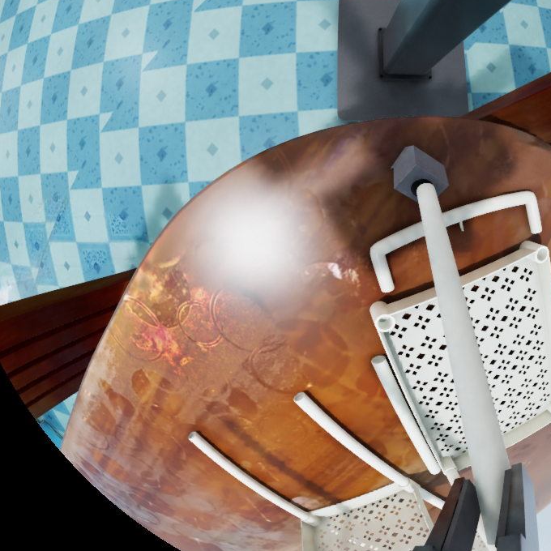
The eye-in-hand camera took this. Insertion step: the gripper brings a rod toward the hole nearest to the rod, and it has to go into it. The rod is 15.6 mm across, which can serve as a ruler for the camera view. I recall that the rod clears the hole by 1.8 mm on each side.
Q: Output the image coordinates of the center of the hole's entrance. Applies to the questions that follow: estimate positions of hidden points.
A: [422, 188]
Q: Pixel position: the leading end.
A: [425, 190]
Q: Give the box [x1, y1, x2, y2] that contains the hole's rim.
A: [410, 178, 433, 197]
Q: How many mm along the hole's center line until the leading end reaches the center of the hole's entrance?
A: 4.4 mm
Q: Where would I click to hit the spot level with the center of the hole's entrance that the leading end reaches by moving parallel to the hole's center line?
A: [425, 187]
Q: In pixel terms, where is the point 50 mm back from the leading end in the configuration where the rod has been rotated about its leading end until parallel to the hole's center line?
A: [431, 232]
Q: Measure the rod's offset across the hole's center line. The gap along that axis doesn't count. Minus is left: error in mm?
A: 2.7 mm
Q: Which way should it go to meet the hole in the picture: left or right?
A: Left
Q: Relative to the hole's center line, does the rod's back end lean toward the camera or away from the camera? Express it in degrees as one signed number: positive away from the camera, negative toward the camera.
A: -1
